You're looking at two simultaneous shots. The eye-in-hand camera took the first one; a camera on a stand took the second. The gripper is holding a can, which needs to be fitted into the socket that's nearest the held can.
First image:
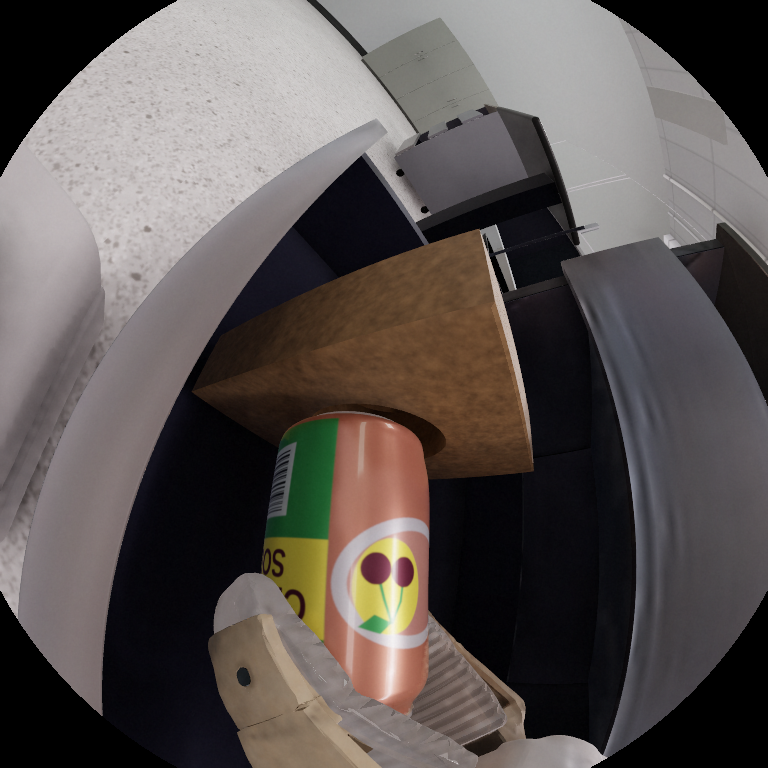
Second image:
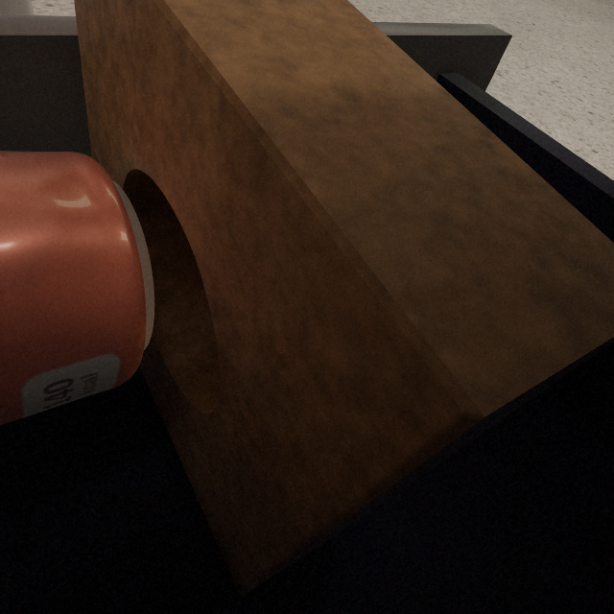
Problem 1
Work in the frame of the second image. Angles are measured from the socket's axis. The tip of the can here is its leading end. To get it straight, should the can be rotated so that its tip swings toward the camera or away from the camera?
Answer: Toward the camera
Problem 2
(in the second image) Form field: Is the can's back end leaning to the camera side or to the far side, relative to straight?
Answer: The back end leans 6.7° to the camera side.
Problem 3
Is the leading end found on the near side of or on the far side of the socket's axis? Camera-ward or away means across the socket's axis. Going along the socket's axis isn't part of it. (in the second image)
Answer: Far side
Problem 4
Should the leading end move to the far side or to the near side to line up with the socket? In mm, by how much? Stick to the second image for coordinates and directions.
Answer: Near side, 11.8 mm
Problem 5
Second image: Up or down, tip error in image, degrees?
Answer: Down 4.7°
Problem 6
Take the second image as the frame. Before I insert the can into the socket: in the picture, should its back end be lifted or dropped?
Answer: Dropped
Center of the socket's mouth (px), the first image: (377,438)
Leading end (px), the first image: (353,439)
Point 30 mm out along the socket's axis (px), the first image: (368,494)
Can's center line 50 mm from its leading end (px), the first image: (347,545)
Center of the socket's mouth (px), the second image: (165,295)
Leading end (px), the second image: (121,268)
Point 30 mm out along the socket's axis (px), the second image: (49,327)
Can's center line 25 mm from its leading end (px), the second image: (24,282)
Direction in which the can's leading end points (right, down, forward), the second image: [0.78, -0.20, 0.60]
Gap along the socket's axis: 7.2 mm
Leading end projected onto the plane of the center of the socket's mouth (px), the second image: (145,262)
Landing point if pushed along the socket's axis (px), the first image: (356,425)
